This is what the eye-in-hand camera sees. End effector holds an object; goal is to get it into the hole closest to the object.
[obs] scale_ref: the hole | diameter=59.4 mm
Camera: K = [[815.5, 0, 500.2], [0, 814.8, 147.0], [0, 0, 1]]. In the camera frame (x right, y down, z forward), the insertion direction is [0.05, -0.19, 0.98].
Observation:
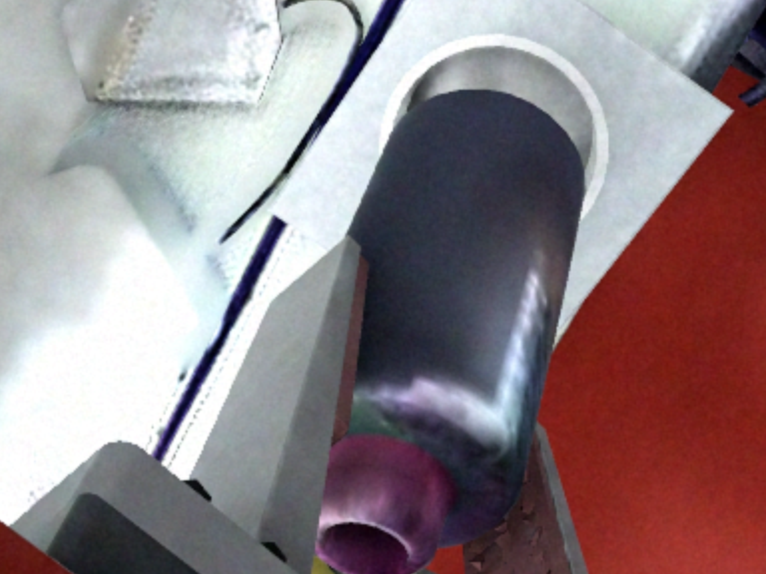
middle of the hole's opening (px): x=493, y=149
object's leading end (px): x=485, y=170
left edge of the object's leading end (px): x=392, y=163
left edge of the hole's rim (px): x=390, y=148
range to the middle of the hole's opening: 23.5 cm
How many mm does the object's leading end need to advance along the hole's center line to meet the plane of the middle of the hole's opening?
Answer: Unclear from nearly end-on: roughly 9 to 33 mm. A side view would help.
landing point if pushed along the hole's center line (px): x=489, y=157
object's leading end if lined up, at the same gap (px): x=489, y=162
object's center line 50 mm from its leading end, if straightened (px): x=469, y=224
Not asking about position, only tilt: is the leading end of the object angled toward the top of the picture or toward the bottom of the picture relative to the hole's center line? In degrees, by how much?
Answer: up, 21 degrees
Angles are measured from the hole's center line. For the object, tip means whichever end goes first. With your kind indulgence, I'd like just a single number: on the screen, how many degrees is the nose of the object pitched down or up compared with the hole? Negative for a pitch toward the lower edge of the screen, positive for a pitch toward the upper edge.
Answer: +21°
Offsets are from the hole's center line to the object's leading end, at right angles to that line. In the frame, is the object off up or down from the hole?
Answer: down
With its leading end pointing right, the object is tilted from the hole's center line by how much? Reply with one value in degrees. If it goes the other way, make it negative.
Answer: 6
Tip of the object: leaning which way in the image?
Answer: Right
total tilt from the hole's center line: 22 degrees
